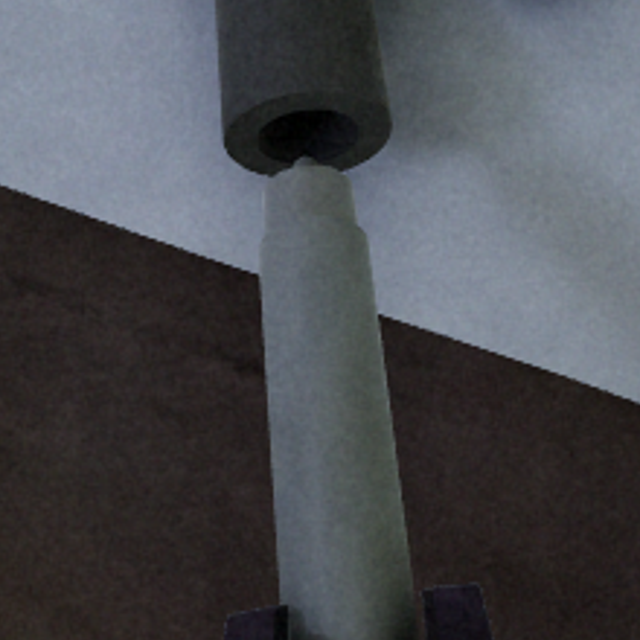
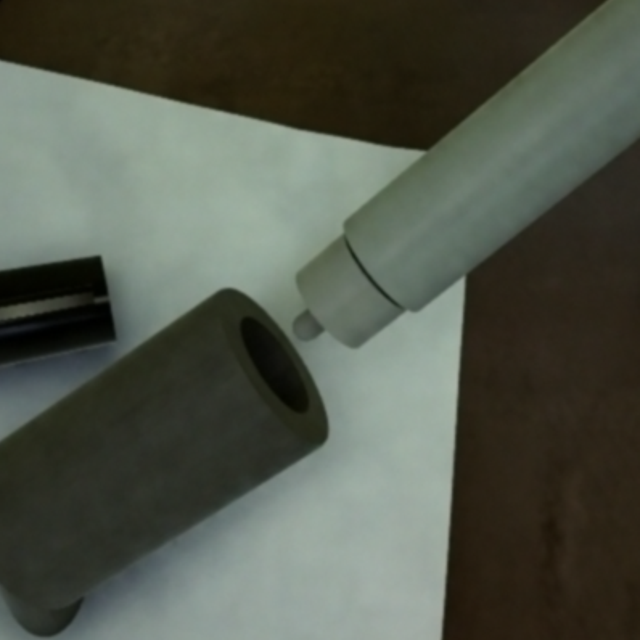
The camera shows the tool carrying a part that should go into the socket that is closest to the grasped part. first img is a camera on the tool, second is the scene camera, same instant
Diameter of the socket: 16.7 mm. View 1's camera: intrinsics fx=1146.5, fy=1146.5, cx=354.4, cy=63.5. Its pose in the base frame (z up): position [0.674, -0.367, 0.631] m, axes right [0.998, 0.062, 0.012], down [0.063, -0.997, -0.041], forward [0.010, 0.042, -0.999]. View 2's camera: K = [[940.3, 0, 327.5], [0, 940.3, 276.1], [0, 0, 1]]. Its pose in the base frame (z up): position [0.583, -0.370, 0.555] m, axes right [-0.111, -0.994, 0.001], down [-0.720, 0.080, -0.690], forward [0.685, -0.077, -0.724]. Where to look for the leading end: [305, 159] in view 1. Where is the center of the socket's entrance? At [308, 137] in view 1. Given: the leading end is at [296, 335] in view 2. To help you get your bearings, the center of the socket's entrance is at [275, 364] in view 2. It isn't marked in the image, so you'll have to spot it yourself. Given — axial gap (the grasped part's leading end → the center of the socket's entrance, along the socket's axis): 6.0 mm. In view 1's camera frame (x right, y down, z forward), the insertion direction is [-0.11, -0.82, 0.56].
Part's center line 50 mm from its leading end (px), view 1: [334, 475]
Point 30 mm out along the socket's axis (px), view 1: [327, 314]
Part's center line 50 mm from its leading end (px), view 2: [585, 102]
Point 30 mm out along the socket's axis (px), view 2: [447, 251]
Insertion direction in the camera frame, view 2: [-0.81, 0.55, 0.21]
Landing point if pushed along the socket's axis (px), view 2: [262, 357]
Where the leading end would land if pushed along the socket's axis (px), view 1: [301, 126]

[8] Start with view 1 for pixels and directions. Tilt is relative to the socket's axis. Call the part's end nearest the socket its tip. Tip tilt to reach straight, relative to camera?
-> 8° toward the camera.

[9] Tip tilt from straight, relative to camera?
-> 8° away from the camera.

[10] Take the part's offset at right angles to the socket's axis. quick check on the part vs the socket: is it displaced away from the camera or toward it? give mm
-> toward the camera, 3.7 mm

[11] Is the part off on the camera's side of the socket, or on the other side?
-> the camera's side

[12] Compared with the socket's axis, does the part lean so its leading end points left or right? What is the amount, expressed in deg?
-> 0°

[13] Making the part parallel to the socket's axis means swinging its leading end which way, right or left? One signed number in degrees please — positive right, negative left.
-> 0

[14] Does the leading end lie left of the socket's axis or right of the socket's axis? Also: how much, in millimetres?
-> Left, 0.9 mm

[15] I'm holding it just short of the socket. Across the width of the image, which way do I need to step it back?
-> To the right.

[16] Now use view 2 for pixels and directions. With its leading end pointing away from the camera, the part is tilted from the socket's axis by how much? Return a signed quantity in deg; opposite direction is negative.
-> 6

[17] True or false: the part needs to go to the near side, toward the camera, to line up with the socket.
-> False

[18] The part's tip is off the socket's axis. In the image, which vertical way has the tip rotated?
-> Down

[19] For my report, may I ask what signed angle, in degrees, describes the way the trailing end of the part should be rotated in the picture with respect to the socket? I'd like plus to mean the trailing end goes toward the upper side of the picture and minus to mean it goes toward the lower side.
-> -5°
